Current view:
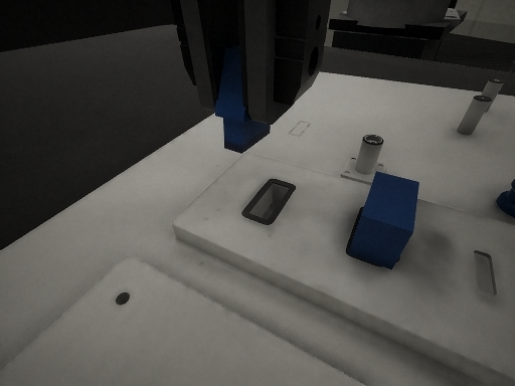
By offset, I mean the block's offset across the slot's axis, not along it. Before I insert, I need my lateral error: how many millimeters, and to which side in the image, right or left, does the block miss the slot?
7.0 mm, left
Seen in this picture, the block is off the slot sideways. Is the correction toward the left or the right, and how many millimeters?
Toward the right, 7.0 mm
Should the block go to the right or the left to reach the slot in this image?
The right
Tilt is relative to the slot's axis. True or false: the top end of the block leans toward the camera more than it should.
False
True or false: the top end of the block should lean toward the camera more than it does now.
True
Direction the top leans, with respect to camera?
Away from the camera.
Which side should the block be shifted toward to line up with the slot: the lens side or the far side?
the lens side
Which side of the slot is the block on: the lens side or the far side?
the far side
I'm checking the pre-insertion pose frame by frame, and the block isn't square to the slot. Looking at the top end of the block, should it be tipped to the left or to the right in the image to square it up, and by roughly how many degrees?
To the left, about 3°
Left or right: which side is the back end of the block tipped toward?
Right
